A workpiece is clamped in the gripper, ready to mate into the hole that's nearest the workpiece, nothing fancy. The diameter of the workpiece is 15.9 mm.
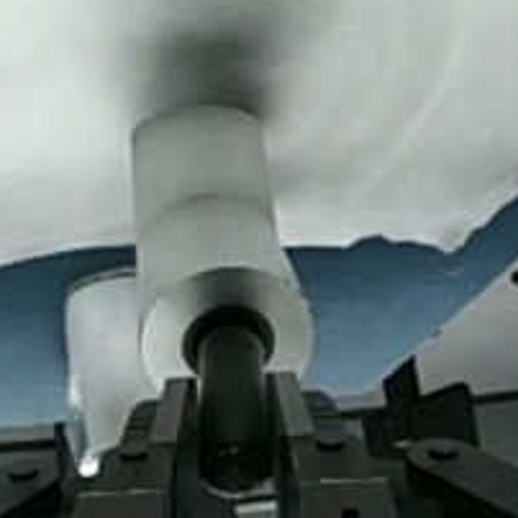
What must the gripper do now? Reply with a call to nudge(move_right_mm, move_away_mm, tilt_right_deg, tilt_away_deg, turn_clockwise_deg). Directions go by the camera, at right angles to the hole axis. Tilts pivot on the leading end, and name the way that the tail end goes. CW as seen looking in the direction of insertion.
nudge(-0.2, 0.5, 6, 1, 0)
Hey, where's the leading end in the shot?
[231, 352]
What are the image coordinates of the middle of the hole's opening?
[228, 345]
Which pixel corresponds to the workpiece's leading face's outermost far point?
[236, 378]
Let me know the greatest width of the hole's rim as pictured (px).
75 px
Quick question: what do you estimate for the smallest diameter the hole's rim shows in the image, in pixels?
63 px
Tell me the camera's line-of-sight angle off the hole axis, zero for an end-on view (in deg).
33°
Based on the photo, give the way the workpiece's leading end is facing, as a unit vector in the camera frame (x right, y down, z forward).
[-0.01, -0.54, 0.84]
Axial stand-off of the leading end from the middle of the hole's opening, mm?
4.1 mm
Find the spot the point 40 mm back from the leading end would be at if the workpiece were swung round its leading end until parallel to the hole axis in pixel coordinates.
[255, 458]
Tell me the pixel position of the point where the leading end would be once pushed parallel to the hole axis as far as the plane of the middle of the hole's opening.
[229, 344]
